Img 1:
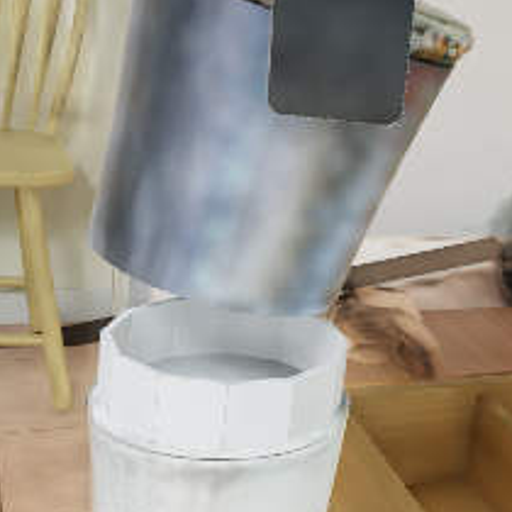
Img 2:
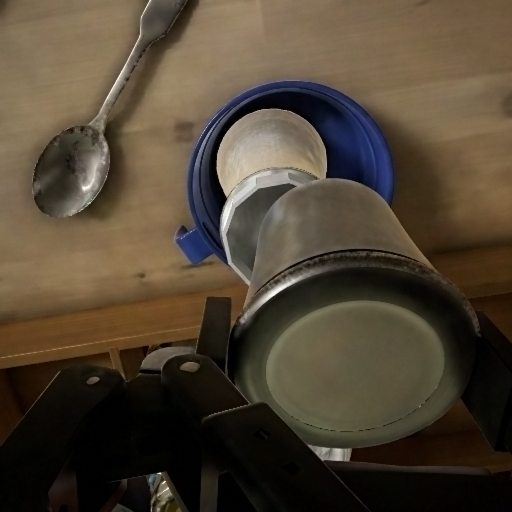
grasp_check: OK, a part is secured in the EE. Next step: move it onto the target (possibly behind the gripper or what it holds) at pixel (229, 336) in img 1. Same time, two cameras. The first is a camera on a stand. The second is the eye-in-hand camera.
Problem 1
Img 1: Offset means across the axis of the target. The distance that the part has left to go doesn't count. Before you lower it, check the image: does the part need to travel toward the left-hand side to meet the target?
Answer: No
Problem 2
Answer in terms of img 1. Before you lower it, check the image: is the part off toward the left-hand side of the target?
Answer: Yes
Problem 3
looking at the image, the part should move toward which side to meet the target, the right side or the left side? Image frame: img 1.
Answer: the right side
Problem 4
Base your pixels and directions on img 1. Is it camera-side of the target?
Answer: No.
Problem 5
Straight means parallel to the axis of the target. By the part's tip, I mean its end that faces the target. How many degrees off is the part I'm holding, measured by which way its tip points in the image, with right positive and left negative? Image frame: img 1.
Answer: -12°
